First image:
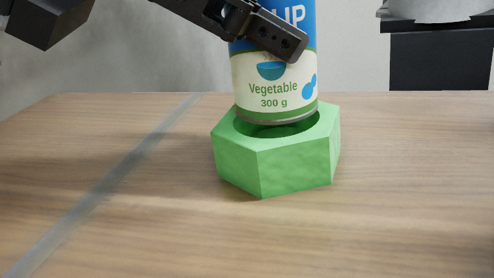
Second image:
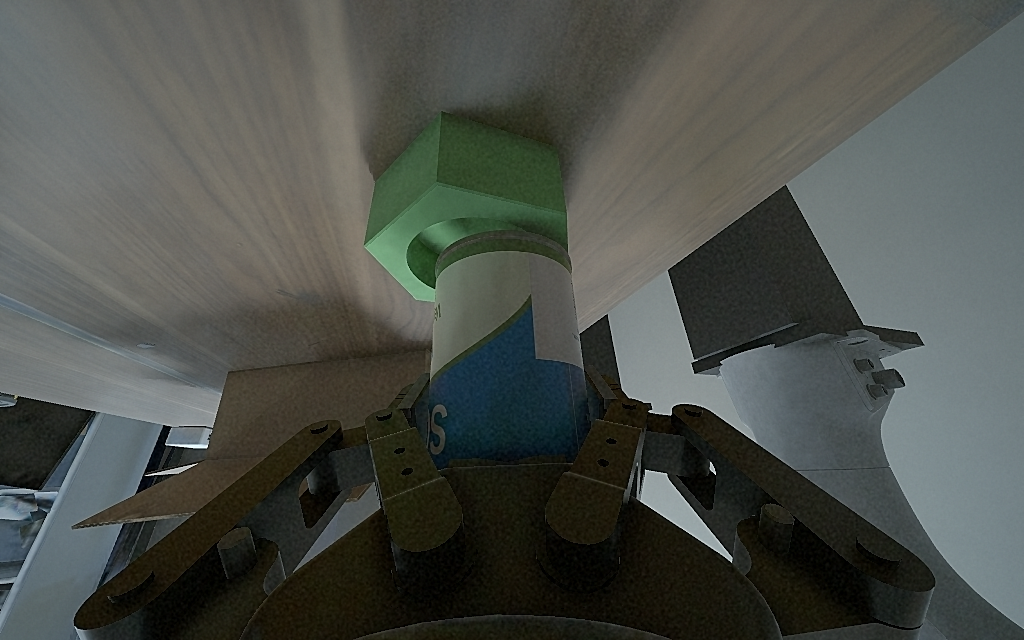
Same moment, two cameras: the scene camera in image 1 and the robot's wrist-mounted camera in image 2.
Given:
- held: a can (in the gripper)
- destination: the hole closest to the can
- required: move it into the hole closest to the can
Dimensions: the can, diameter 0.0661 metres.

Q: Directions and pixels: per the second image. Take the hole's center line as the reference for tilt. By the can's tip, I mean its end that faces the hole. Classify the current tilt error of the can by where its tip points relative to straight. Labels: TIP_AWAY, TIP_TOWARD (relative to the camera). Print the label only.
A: TIP_TOWARD

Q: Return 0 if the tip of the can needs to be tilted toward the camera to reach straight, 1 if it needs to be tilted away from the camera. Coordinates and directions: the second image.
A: 1

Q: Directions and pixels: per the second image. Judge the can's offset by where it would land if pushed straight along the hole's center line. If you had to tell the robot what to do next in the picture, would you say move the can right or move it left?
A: I'd say move it left.

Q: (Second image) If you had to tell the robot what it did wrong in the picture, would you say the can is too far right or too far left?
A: I'd say it's too far right.
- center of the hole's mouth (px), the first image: [275, 118]
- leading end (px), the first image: [276, 107]
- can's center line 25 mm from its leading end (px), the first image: [274, 77]
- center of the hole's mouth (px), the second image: [477, 265]
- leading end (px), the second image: [503, 272]
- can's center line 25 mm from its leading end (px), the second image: [505, 319]
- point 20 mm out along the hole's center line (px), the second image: [477, 301]
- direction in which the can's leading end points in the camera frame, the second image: [-0.04, -0.92, 0.38]
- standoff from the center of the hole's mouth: 3.7 mm
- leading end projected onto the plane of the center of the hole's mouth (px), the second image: [503, 266]
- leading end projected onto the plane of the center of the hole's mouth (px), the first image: [276, 111]

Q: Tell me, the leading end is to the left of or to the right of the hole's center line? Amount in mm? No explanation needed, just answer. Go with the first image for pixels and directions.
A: right, 1.3 mm

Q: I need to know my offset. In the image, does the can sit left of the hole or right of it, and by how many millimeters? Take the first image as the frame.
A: Right of it, 1.3 mm

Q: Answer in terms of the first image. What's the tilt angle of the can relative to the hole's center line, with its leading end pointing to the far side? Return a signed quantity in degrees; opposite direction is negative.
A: 0

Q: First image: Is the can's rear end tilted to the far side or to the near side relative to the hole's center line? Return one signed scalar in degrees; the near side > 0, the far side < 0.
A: 0
